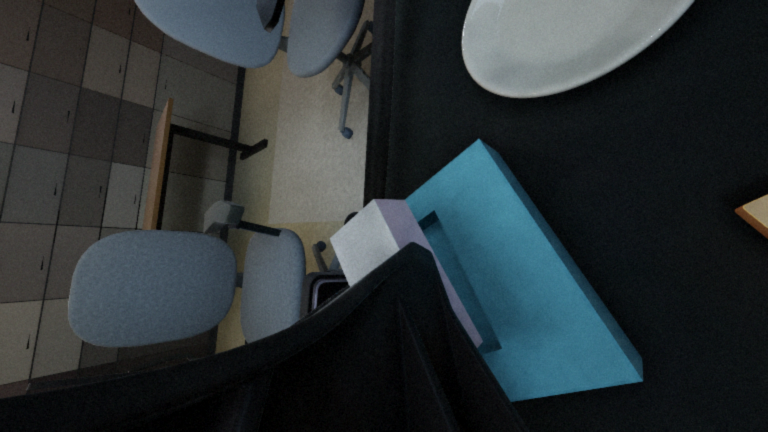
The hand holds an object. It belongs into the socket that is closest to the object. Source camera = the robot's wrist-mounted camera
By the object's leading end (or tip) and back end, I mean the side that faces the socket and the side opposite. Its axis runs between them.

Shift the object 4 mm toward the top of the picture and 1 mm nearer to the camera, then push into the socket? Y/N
No. That move goes the wrong way. Tilt the object's back end 9° toward the top of the picture and 3° further from the camera, pivoting on its leading end. Shift the object 4 mm toward the bottom of the picture and 1 mm nearer to the camera. Then guide it straight in.

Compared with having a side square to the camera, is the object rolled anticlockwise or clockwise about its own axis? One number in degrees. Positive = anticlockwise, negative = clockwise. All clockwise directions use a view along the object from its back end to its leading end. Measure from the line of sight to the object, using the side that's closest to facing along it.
6

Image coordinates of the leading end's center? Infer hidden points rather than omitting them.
(413, 279)

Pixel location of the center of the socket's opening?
(436, 285)

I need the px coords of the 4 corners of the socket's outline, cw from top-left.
(390, 241), (434, 210), (502, 348), (438, 367)

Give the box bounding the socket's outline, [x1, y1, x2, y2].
[390, 210, 502, 367]

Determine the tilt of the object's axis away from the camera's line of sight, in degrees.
36

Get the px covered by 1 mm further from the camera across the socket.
1.6

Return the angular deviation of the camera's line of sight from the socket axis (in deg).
33

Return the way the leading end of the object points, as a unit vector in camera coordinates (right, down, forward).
[0.63, -0.03, 0.78]

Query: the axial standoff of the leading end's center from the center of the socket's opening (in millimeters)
17

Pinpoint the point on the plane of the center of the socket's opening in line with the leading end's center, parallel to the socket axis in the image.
(432, 277)
